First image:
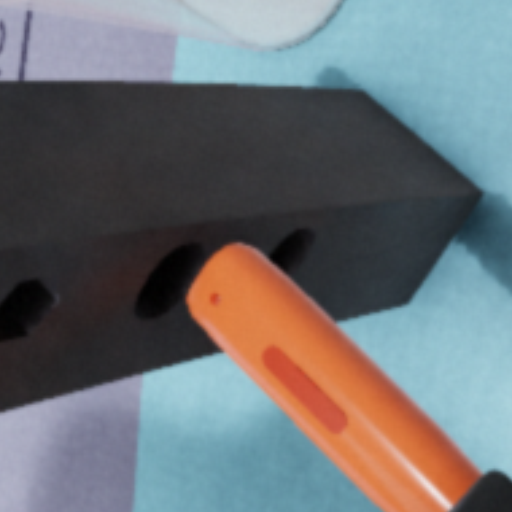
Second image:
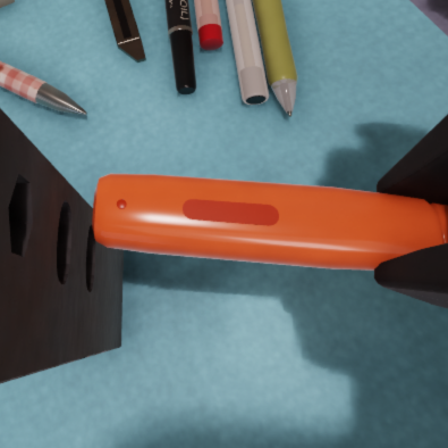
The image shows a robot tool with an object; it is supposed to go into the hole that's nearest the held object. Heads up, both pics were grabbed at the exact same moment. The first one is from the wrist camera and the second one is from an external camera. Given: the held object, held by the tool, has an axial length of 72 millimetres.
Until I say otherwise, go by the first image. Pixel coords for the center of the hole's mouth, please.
[170, 281]
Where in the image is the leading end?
[212, 271]
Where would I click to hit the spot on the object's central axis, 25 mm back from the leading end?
[315, 373]
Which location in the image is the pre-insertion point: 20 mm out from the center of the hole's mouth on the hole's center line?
[245, 358]
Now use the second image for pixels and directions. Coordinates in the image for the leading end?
[94, 209]
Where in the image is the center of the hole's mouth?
[64, 242]
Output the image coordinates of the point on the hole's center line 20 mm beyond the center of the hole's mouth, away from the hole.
[161, 246]
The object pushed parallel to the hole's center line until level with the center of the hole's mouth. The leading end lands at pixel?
[67, 208]
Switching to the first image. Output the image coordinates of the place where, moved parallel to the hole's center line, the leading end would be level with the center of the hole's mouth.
[190, 248]
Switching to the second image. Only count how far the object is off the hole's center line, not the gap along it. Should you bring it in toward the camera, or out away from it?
In toward the camera
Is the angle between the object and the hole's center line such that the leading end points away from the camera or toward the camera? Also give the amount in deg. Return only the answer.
3° toward
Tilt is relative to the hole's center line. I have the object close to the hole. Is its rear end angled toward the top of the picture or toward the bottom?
Bottom
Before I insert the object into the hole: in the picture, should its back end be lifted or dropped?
Lifted
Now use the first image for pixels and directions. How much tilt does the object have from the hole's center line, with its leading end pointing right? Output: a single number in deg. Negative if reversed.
0
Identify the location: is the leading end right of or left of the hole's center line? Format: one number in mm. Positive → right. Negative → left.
6.3
